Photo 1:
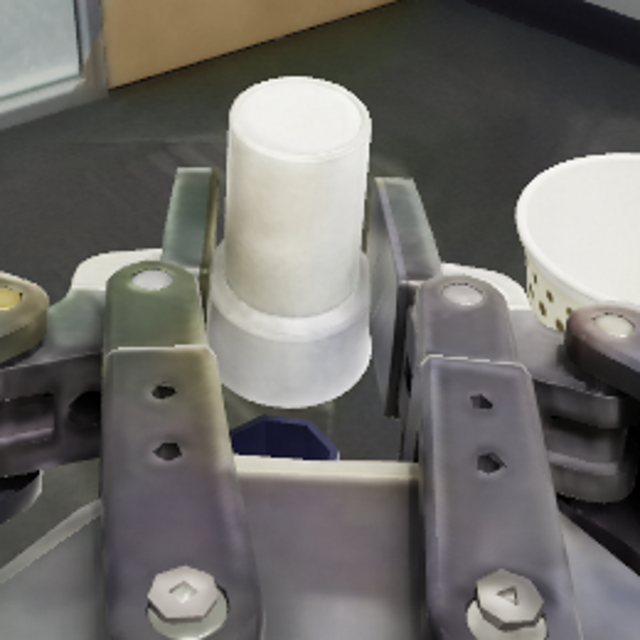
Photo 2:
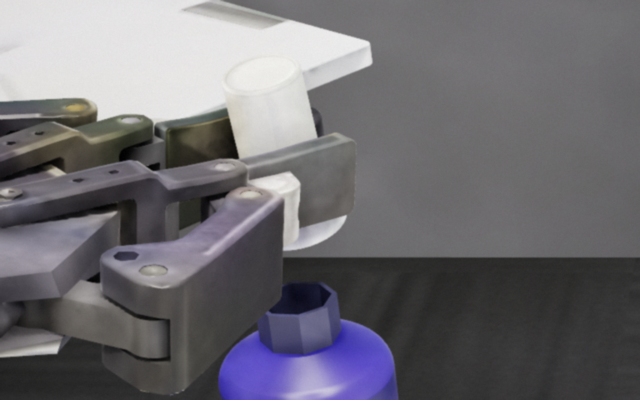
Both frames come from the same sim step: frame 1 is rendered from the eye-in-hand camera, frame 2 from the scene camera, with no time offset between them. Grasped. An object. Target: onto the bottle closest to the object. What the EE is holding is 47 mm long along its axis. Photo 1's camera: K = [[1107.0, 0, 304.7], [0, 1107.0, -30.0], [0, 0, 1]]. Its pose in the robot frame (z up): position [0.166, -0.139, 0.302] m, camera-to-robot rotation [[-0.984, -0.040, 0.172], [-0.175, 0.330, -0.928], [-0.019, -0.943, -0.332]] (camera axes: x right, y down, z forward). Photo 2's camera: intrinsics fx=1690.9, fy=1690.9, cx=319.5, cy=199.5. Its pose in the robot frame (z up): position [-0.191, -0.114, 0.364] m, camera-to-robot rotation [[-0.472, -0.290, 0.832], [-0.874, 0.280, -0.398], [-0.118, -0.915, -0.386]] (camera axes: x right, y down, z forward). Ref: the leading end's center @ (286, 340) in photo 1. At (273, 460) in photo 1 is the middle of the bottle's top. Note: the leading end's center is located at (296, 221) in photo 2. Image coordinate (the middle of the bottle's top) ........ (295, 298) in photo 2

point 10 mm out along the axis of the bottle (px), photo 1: (272, 414)
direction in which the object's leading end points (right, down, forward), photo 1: [-0.06, 0.88, 0.47]
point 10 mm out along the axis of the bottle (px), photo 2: (291, 266)
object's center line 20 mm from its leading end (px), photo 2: (281, 160)
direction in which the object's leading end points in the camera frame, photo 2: [0.19, 0.83, 0.52]
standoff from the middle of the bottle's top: 24 mm
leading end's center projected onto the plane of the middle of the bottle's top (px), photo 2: (306, 299)
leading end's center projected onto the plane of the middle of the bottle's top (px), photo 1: (289, 453)
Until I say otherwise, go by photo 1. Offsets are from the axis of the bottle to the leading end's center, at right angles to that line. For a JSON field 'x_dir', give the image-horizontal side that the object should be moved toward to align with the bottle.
left
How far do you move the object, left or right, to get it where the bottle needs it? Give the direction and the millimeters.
3 mm left
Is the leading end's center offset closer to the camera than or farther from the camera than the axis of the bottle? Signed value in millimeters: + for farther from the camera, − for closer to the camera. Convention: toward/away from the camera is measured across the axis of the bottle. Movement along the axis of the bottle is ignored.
+2
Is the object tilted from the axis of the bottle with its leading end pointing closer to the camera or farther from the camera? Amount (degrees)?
9 degrees farther
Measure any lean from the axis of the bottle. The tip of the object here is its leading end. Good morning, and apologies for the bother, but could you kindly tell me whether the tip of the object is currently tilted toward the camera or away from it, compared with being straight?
Away
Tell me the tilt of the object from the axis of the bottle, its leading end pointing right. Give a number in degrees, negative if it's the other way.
-4
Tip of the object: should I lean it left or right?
Right.
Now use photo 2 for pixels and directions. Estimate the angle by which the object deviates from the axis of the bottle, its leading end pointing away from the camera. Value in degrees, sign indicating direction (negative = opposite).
+8
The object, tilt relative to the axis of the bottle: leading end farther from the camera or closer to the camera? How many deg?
8 degrees farther
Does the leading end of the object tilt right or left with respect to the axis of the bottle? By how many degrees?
5 degrees right
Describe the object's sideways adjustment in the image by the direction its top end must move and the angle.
Right, 5°
